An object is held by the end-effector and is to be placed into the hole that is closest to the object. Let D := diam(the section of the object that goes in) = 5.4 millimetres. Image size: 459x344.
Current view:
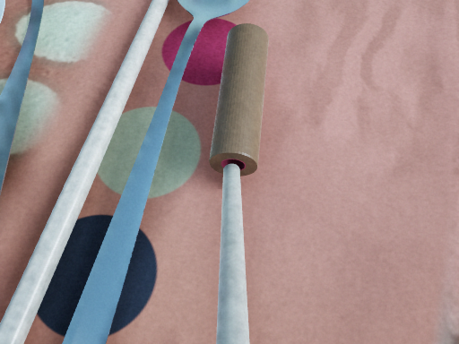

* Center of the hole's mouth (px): [233, 165]
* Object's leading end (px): [231, 168]
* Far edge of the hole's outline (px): [232, 170]
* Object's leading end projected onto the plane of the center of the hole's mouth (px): [232, 161]
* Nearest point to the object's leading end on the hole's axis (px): [232, 172]
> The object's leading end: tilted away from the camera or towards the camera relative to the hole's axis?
Away
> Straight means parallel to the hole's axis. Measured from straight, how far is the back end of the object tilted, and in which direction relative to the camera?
29°, toward the camera
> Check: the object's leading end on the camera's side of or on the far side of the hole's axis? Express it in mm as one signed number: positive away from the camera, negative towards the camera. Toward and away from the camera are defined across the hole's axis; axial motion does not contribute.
-2.0
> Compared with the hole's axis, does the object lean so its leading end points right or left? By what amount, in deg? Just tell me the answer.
4° left
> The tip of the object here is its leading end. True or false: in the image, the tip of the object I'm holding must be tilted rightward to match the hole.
True
